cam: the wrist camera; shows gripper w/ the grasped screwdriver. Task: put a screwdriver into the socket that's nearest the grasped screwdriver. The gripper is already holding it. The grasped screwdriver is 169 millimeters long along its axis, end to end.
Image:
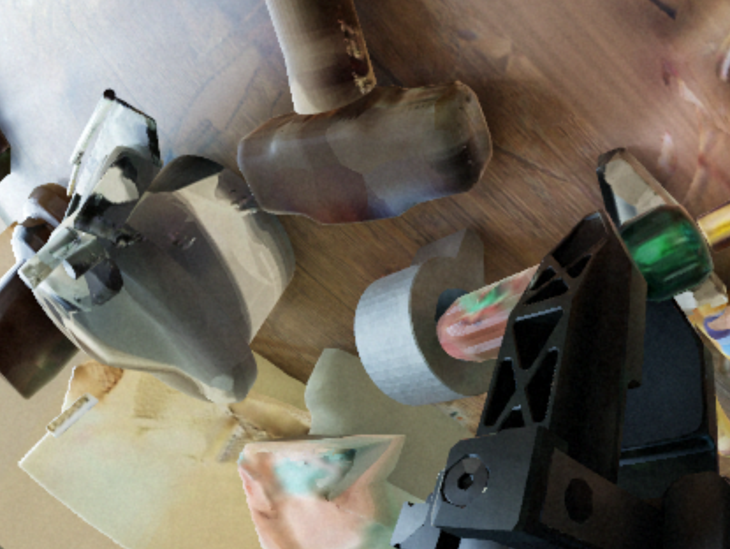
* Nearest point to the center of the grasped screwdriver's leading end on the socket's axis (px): (472, 321)
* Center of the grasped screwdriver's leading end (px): (452, 336)
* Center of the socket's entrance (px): (463, 324)

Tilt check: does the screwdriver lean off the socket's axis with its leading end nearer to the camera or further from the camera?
Nearer

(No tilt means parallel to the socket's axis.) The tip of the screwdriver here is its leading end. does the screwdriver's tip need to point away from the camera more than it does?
yes

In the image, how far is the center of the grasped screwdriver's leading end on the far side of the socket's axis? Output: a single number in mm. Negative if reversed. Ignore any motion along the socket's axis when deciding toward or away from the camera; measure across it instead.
-12.9

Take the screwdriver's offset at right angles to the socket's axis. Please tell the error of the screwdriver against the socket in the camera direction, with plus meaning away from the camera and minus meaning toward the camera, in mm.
-12.9 mm
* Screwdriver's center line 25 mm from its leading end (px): (515, 313)
